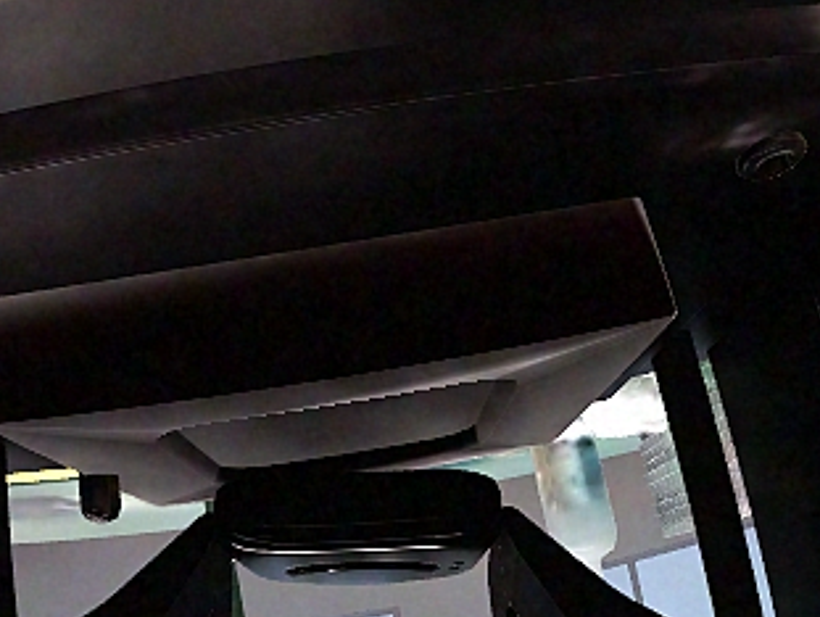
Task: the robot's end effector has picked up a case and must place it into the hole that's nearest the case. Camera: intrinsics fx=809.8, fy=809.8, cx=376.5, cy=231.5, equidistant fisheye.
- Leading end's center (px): [359, 503]
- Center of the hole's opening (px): [345, 444]
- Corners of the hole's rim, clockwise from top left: [138, 433], [530, 370], [482, 447], [222, 490]
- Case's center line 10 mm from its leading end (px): [362, 568]
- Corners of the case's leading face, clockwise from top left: [203, 471], [506, 461], [472, 523], [256, 530]
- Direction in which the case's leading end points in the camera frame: [-0.04, -0.86, 0.51]
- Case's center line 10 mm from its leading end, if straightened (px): [371, 568]

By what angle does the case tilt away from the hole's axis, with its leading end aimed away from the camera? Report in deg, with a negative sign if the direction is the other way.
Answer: 5

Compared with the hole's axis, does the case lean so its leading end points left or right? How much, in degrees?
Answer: 8 degrees right
